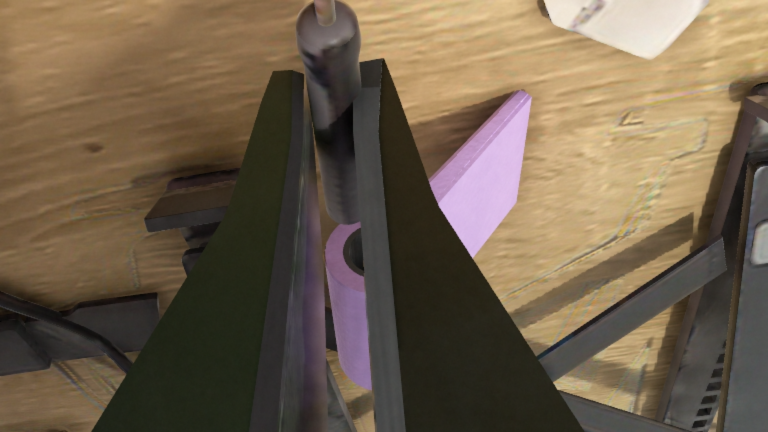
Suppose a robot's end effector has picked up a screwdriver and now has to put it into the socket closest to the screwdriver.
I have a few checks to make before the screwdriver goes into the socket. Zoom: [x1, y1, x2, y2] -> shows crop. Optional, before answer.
[200, 0, 560, 360]
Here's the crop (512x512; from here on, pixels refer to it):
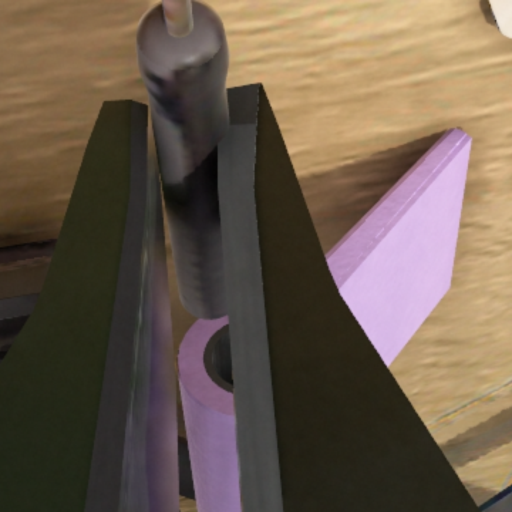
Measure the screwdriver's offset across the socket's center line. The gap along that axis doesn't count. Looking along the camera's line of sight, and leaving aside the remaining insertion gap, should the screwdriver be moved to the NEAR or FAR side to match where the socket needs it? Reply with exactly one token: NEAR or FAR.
FAR
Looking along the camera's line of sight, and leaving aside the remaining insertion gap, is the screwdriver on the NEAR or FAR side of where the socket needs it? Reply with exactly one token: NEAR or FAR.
NEAR
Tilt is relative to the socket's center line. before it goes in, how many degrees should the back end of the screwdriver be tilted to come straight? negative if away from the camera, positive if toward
-19°
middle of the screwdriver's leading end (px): x=210, y=293
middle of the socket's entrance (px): x=253, y=356
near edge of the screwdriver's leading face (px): x=212, y=322
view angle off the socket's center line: 38 degrees
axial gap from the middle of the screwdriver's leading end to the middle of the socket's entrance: 18.2 mm
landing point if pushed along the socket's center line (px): x=218, y=377
